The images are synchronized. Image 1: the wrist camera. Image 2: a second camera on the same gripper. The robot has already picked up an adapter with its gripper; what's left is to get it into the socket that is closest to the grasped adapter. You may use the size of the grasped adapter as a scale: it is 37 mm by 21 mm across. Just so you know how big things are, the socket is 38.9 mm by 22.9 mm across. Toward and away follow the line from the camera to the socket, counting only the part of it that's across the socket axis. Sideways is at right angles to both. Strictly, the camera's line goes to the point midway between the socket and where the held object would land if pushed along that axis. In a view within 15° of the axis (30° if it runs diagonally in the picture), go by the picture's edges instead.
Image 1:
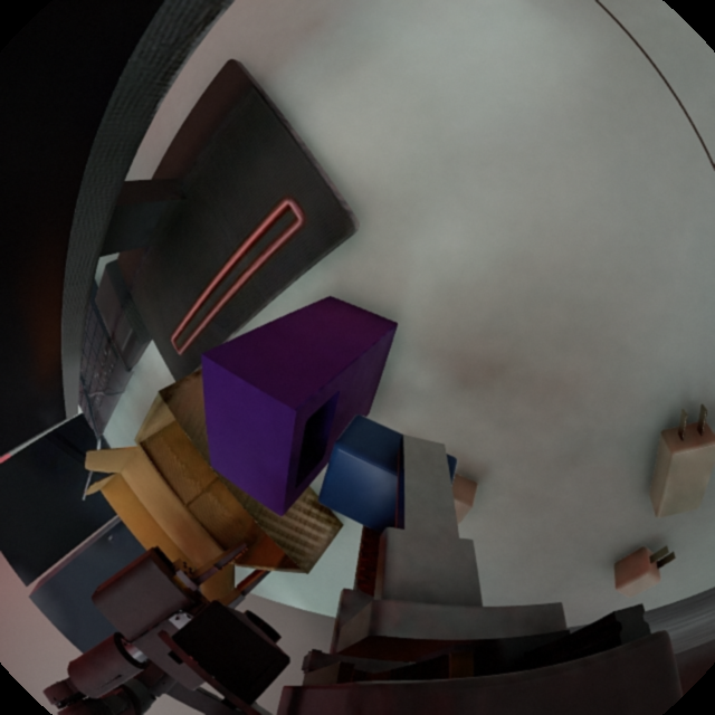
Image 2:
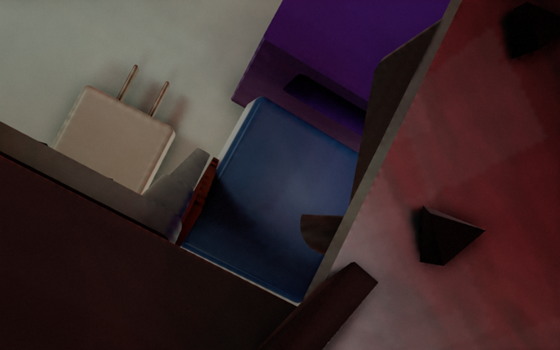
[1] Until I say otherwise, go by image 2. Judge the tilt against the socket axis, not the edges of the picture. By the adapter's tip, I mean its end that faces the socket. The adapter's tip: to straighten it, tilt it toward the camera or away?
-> Away, by 3°.

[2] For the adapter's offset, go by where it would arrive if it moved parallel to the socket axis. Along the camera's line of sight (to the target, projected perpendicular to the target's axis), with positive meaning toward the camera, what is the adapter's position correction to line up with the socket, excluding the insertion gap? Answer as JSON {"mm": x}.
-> {"mm": 2}

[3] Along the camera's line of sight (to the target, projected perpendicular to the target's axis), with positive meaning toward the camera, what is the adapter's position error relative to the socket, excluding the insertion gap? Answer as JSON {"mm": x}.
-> {"mm": -2}

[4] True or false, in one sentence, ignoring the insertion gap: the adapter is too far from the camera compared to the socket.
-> True, it is too far from the camera.

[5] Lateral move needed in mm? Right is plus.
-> 8 mm

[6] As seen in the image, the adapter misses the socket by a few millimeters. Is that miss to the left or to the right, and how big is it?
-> To the left, 8 mm
